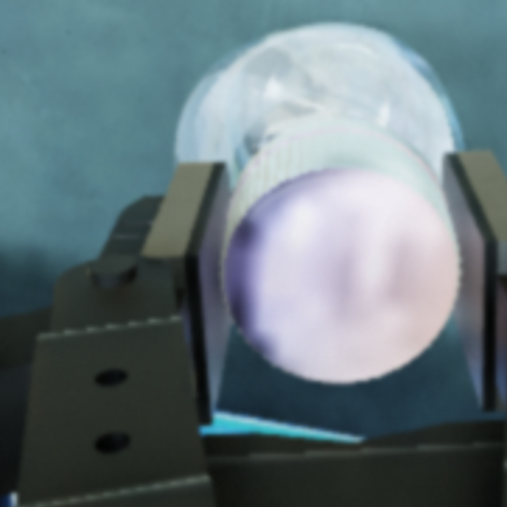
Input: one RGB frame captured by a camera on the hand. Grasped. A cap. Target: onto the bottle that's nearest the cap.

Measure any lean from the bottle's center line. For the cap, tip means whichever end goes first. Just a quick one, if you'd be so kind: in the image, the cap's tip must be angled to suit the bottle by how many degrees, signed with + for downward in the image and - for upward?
+10°

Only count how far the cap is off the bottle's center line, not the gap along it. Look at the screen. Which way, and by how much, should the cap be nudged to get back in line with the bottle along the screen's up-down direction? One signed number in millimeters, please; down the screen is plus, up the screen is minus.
-1.8 mm

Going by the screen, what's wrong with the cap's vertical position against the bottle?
It's low

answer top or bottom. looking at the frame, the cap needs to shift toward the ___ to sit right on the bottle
top

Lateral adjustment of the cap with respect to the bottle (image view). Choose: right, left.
Left
